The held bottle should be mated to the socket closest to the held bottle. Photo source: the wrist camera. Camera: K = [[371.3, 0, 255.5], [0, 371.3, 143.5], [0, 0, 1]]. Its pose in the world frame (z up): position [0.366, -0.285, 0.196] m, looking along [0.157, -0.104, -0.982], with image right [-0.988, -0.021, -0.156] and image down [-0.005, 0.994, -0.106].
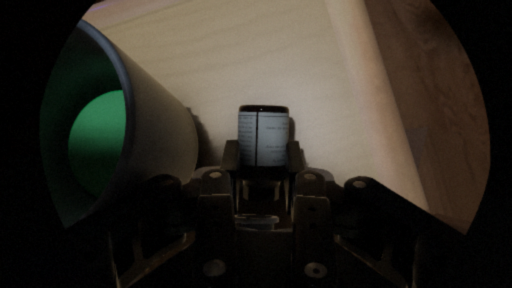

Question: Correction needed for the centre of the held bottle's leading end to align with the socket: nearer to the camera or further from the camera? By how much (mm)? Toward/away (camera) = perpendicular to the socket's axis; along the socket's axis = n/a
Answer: Hard to tell from this view: probably between 17.0 mm nearer and 8.0 mm further. A closer look or another angle would help.
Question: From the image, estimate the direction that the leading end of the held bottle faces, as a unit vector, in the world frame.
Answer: [0.04, 0.98, -0.17]
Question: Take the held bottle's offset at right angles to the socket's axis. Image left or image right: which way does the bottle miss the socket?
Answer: Image right
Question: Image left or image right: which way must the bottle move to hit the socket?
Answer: Image left
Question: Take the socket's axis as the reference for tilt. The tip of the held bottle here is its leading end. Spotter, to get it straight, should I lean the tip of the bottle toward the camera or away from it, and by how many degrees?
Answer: Toward the camera, 11°
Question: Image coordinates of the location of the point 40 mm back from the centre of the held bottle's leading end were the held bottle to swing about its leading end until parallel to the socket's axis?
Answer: (262, 121)
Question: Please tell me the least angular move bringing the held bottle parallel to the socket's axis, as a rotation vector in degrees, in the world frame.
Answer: [10, 0, 2]
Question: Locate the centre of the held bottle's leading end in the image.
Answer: (260, 198)
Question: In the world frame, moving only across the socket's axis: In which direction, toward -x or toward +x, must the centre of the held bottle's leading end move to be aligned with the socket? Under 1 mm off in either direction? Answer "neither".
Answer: +x
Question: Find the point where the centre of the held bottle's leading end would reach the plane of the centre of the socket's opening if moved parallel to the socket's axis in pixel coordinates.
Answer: (260, 216)
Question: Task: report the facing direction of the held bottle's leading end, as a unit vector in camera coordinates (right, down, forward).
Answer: [-0.03, 1.00, 0.07]
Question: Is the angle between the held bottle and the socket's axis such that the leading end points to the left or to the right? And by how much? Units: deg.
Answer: 0°
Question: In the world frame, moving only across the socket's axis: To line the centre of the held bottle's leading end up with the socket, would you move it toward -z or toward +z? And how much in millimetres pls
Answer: Can't tell exactly from this view: somewhere between 10.0 mm -z and 2.0 mm +z. I'd look again from closer, or from another side.
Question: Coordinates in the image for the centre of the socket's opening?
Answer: (254, 216)
